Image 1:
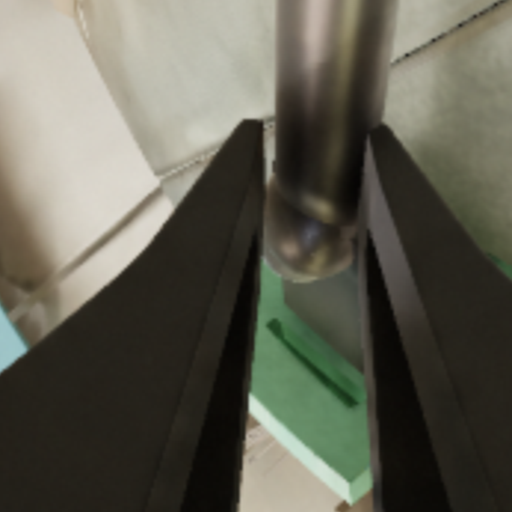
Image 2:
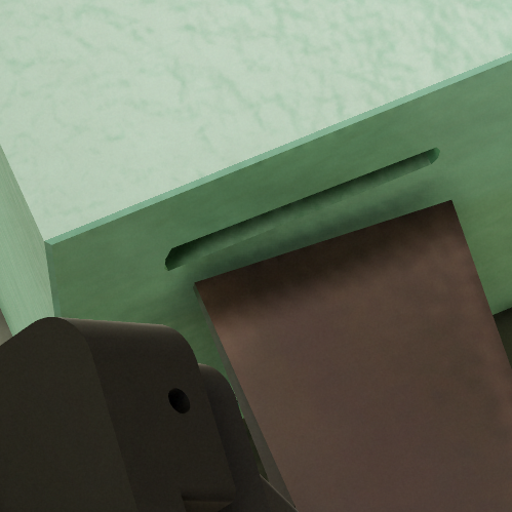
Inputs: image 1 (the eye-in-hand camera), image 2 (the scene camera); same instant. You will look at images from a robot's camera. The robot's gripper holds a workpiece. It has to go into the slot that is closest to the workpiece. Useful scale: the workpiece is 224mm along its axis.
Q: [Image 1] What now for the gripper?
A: Tilt the workpiece's tail end 5 deg left, pivoting on its leading end. Move the workpiece 4 mm left and 5 mm toward the camera. Then guide it straight in.
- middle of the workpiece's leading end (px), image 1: (325, 340)
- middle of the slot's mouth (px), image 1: (311, 362)
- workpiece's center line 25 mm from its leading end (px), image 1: (330, 291)
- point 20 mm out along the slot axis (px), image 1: (304, 327)
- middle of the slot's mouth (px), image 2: (302, 205)
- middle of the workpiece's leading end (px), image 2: (322, 242)
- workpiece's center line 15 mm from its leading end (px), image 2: (367, 362)
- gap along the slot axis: 2 mm
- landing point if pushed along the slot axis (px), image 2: (313, 223)
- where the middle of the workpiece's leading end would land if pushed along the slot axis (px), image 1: (326, 344)
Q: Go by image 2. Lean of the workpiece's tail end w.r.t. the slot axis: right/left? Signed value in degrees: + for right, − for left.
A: -5
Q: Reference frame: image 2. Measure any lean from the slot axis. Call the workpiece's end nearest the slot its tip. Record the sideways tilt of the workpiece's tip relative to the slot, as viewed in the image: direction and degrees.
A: Right, 5°
